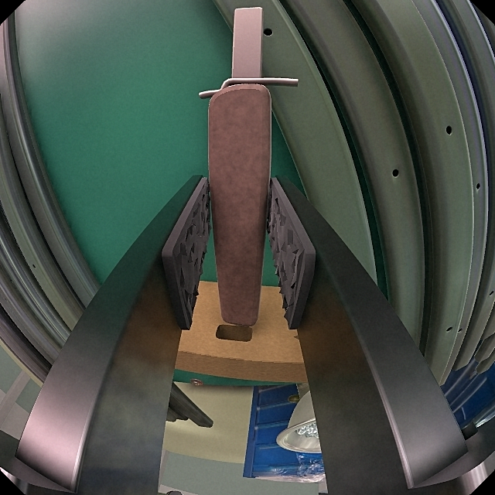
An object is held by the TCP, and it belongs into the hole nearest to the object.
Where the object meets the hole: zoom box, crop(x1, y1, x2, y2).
crop(140, 200, 320, 380)
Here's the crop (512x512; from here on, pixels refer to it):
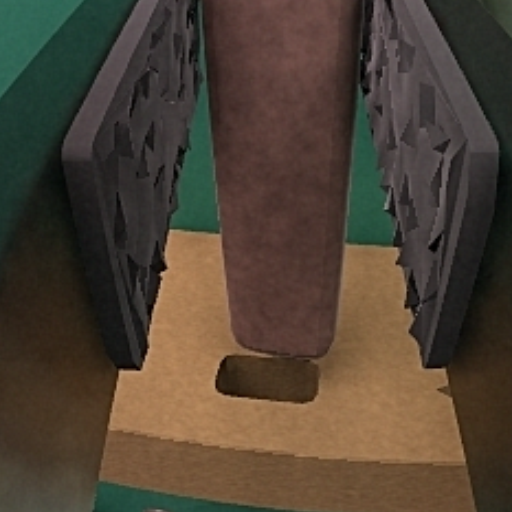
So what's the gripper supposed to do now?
Turn the object 4° counterclockwise, as seen from its rear end. Move the object 3.4 mm left. Then guide it straight in.
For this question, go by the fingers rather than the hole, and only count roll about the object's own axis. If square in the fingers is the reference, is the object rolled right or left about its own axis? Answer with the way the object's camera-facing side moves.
Left
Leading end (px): (285, 342)
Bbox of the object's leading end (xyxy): [236, 319, 331, 366]
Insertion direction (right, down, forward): [-0.01, 0.88, 0.48]
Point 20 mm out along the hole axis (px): (264, 302)
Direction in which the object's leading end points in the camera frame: [-0.02, 0.89, 0.46]
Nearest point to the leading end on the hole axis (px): (266, 344)
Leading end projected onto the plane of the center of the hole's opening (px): (285, 376)
